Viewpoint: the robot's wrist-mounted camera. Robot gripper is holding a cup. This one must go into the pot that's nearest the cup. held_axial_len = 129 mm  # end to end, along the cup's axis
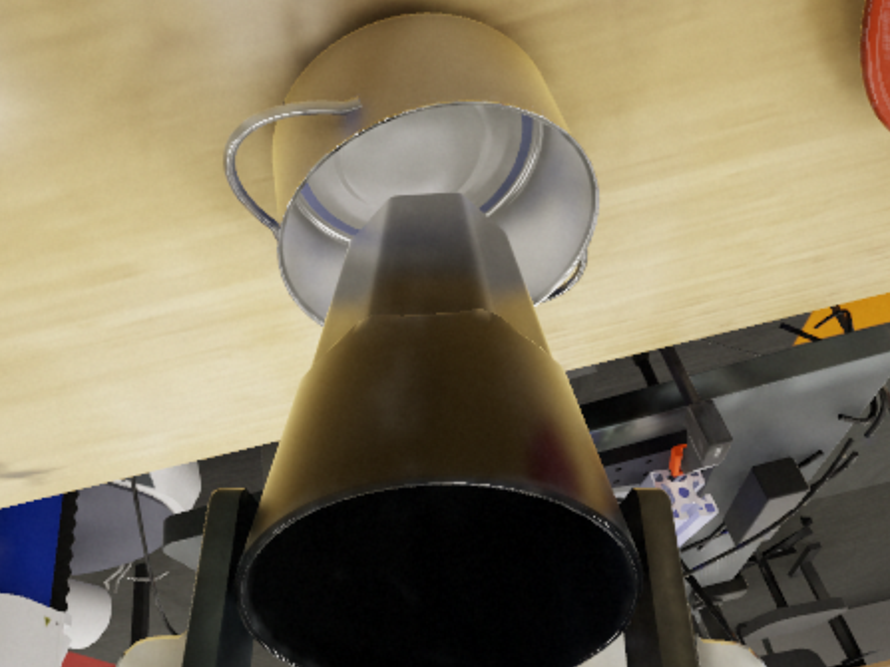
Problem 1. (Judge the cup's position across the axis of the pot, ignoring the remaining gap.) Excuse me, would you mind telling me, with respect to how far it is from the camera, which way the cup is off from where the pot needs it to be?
Too near the camera
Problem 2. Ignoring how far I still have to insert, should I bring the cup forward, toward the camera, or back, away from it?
I should bring it back.
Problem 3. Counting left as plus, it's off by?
5.6 mm
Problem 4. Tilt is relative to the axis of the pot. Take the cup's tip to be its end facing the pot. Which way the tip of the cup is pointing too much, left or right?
It points too much to the right.
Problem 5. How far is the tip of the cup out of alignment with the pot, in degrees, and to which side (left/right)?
6 degrees, right
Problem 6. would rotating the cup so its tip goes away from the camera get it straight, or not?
no
